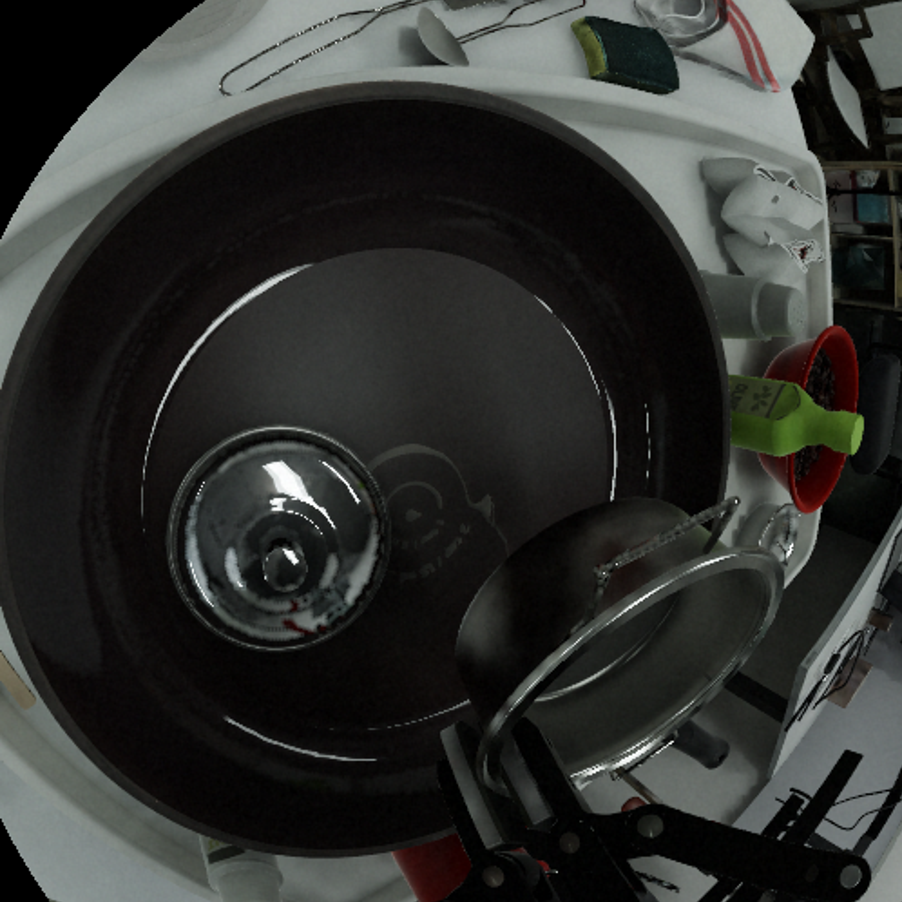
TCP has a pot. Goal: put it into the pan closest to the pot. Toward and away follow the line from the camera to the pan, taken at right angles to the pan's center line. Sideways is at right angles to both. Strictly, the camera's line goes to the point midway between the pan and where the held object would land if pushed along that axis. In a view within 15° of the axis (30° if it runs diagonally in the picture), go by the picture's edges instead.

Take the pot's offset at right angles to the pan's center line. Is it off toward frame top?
Yes
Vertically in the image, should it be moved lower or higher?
Lower
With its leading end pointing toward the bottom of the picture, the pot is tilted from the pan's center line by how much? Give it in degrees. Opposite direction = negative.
-15
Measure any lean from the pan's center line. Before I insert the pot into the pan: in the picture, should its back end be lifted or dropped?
Lifted
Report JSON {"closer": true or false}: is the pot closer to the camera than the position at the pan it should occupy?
{"closer": false}
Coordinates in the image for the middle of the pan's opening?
[470, 571]
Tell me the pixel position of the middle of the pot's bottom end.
[584, 611]
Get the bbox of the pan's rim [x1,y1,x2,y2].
[7, 101, 725, 849]
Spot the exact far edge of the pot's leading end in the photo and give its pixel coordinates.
[629, 647]
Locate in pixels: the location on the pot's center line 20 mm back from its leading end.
[619, 656]
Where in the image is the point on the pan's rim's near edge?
[102, 236]
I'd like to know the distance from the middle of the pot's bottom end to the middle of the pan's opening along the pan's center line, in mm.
34.1 mm
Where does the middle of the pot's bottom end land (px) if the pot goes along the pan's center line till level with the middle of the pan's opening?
[523, 568]
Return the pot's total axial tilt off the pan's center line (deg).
15°
